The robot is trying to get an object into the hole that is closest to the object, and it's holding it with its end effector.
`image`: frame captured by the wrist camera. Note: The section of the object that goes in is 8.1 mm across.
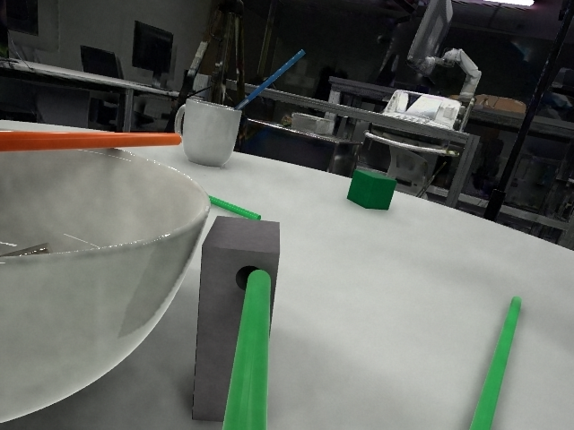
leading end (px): (259, 280)
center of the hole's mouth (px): (249, 278)
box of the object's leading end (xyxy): [247, 269, 270, 290]
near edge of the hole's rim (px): (251, 265)
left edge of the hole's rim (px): (235, 277)
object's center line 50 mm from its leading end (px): (250, 371)
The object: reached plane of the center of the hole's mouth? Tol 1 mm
yes
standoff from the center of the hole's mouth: 0.05 cm
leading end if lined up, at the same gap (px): (249, 279)
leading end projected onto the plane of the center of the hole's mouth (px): (259, 279)
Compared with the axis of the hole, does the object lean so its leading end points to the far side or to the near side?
far side
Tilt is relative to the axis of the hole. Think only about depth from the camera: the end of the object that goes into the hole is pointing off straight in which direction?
Away from the camera
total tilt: 2.7°
